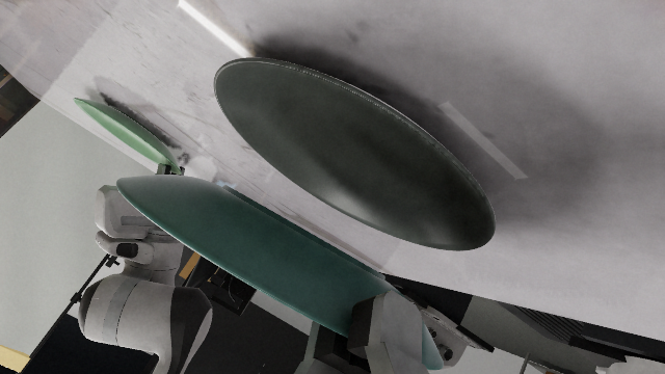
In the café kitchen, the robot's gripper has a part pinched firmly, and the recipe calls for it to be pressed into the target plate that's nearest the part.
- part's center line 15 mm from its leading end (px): [291, 255]
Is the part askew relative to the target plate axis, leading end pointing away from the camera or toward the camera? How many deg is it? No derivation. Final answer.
9.1 degrees toward
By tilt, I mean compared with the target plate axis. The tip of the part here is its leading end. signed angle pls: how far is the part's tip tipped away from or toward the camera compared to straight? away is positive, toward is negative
-9.1°
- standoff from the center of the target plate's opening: 44 mm
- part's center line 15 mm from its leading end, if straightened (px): [290, 254]
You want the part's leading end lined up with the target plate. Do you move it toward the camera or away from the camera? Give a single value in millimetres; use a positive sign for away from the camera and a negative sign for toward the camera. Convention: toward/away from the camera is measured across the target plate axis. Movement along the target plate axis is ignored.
16
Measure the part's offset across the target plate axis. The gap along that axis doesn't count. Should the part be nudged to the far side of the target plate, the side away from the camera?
Yes
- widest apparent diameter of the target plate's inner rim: 308 px
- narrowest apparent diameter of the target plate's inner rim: 107 px
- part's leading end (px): [305, 230]
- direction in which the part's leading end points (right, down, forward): [0.49, -0.86, 0.12]
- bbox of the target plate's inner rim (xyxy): [218, 64, 487, 248]
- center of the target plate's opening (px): [343, 172]
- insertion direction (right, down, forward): [0.50, -0.82, 0.28]
